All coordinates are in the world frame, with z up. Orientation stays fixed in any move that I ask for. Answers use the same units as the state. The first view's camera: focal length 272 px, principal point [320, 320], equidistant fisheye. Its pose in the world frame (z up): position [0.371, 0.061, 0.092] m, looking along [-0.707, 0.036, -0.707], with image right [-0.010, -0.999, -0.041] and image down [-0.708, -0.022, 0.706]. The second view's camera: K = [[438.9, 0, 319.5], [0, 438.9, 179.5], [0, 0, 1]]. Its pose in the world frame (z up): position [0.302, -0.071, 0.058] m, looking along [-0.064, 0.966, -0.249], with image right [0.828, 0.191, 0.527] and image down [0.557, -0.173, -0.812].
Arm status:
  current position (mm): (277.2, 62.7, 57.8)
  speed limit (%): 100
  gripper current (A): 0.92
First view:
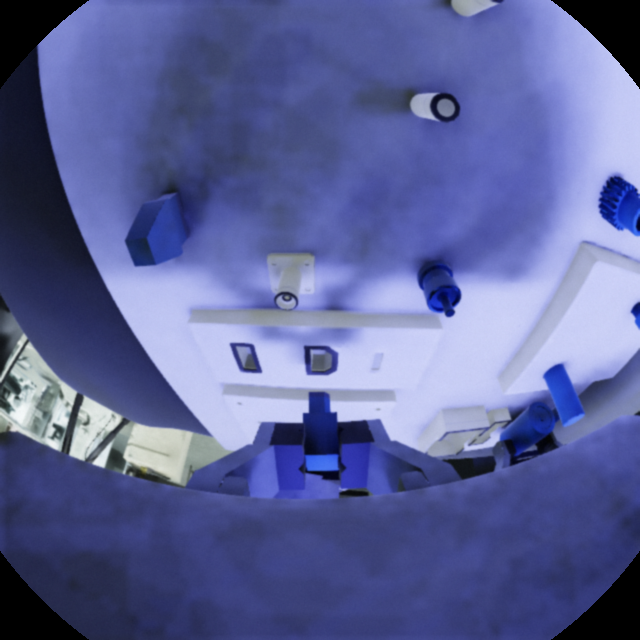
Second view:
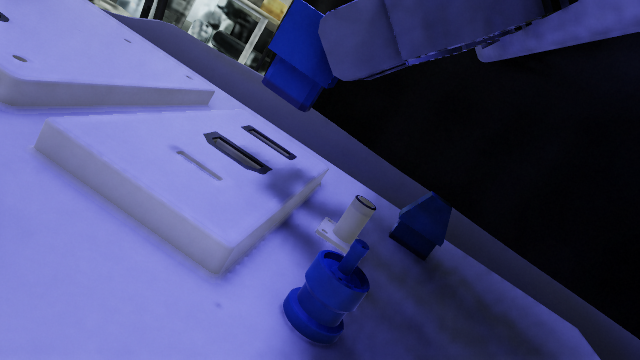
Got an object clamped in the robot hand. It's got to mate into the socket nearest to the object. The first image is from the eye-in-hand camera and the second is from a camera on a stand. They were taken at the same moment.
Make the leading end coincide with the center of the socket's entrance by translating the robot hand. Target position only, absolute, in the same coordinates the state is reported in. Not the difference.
(272.6, 63.1, 33.6)
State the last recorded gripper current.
0.92 A
